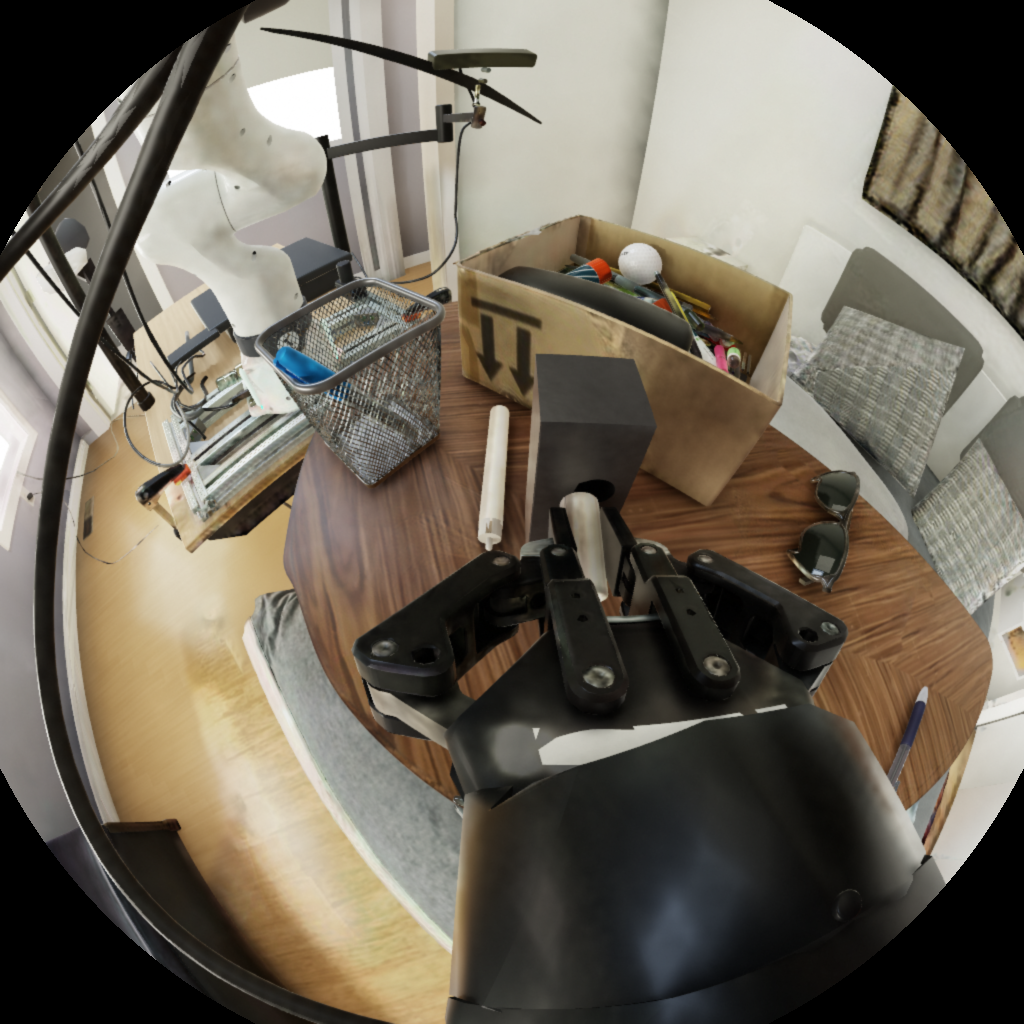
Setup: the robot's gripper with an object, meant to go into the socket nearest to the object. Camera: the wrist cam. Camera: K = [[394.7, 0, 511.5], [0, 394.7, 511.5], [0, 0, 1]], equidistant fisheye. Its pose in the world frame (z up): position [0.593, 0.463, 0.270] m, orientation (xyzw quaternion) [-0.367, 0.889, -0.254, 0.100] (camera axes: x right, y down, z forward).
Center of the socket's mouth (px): (593, 491)
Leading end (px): (578, 501)
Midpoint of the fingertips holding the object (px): (581, 529)
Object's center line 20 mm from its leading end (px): (581, 541)
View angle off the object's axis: 58.4°
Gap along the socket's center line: 0.1 cm
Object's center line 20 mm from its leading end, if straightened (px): (582, 540)
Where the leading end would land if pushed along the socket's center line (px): (577, 499)
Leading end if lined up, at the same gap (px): (594, 493)
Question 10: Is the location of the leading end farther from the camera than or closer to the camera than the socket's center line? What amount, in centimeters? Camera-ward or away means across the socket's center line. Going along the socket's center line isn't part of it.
0.5 cm farther
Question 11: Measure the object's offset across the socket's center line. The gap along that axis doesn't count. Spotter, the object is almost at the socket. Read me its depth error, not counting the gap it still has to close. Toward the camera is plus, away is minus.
-5 mm
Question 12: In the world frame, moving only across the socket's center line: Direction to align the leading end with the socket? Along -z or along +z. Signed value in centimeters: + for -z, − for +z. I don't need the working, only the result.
-0.6
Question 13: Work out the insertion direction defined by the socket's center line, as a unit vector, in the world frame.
[0.70, -0.71, 0.00]
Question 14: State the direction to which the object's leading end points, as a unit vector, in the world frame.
[0.70, -0.71, 0.02]
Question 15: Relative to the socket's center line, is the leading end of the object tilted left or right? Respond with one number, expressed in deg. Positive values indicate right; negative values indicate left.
0.5
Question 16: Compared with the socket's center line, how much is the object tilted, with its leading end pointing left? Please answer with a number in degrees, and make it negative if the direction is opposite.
-0.5
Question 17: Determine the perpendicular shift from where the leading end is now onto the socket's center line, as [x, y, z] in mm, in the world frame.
[-4.4, -4.4, 6.4]
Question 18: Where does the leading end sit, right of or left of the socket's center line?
Left
